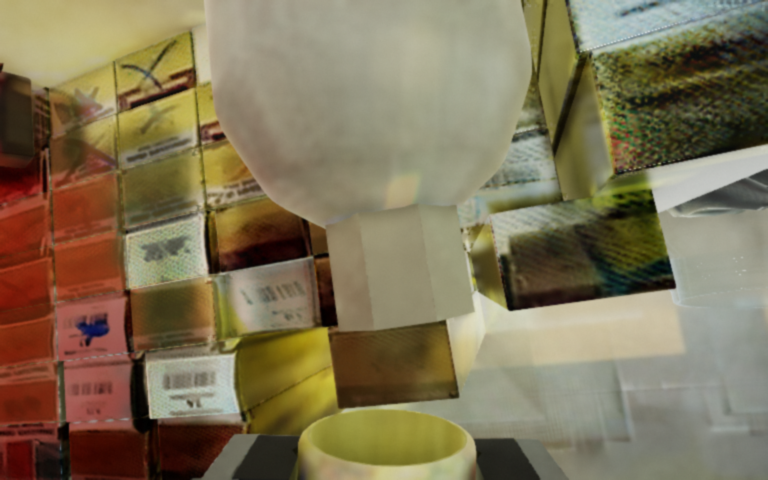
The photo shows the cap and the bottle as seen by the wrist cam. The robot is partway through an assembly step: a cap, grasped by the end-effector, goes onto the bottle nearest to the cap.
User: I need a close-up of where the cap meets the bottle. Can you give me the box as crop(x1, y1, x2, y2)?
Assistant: crop(180, 120, 540, 480)
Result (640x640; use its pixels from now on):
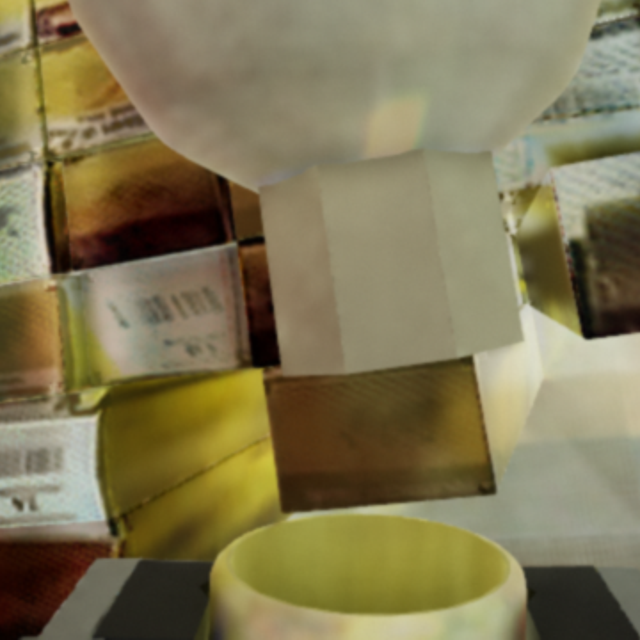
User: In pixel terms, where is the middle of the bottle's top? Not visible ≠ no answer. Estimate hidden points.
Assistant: (403, 354)
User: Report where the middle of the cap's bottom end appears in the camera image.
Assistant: (368, 555)
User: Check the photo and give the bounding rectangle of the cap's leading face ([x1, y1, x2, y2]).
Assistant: [211, 510, 526, 624]
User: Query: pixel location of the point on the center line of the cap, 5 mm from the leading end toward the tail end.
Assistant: (367, 603)
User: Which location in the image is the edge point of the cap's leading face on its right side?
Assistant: (522, 559)
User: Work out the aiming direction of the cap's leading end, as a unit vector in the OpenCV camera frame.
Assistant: [0.02, -0.99, 0.13]
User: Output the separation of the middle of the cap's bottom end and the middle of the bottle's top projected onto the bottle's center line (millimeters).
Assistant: 20.7 mm
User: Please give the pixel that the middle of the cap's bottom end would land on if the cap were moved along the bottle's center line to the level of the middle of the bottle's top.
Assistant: (341, 365)
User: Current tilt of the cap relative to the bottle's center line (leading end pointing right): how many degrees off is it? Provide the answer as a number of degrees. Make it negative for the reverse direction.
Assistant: 10
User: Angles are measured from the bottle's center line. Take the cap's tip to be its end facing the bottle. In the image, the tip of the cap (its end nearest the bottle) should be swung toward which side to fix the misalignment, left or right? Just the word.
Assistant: left
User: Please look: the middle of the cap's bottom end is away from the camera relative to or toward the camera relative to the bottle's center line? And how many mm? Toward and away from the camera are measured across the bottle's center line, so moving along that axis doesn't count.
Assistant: toward, 1.5 mm
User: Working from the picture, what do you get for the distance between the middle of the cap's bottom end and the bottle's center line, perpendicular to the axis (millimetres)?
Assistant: 7.3 mm
